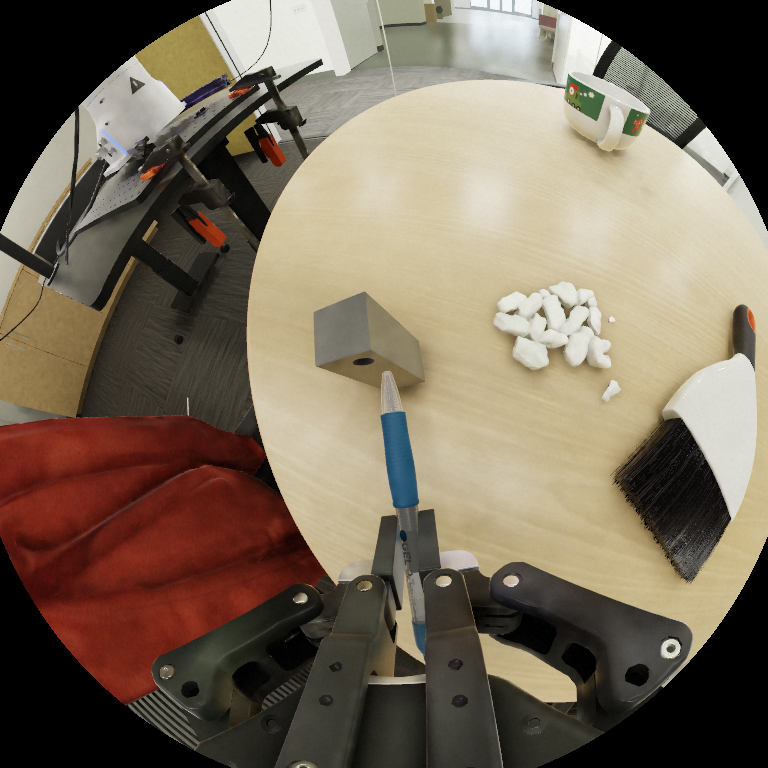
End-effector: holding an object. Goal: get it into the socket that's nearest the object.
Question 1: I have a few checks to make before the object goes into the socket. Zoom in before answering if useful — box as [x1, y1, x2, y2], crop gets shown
[330, 350, 430, 450]
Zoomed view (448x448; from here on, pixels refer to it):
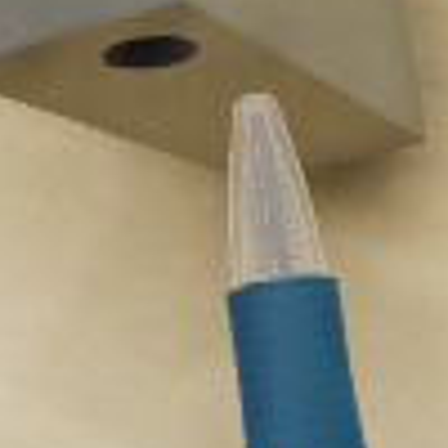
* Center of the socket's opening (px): (150, 53)
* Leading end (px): (253, 98)
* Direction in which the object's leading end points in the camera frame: [-0.15, -0.96, 0.23]
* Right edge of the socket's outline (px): (199, 47)
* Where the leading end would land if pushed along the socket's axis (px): (247, 52)
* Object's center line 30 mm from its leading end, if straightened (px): (293, 408)
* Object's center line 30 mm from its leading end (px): (302, 406)
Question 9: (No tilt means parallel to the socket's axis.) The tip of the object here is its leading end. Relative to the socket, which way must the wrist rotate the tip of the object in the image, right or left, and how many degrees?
Right, 1.7 degrees
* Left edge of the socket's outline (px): (101, 59)
